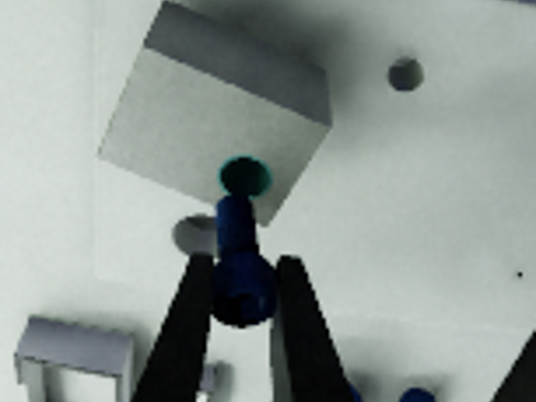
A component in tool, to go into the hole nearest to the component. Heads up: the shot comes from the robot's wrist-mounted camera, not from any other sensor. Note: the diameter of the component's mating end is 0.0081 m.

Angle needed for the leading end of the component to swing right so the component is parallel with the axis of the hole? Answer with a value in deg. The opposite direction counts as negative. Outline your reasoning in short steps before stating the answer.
Leading end at (233, 207)
20 mm back along its center line: (241, 274)
If it were straight, that would be at (225, 271)
The difference has a component of 16.0 px right
At about 5.33 px/mm, that's 16.0 / 5.33 = 3.0 mm
Its rear end leans asin(3.0 / 20) = 9° that way, so its leading end points left
Answer: 9
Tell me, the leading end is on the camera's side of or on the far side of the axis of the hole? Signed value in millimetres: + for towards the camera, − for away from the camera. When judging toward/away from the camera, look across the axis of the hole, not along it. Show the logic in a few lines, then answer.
Leading end at (233, 207), hole at (244, 177)
Gap along the axis ≈ 4.9 mm
Pushed straight in, it lands at (235, 193)
Its miss has a component of 16.4 px away from the camera
Scale that way ≈ 3.75 px/mm
Offset = 16.4 / 3.75 = 4.4 mm
Answer: -4.4
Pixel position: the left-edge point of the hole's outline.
(220, 175)
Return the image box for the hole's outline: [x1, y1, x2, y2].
[220, 157, 269, 197]
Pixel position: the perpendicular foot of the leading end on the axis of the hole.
(243, 191)
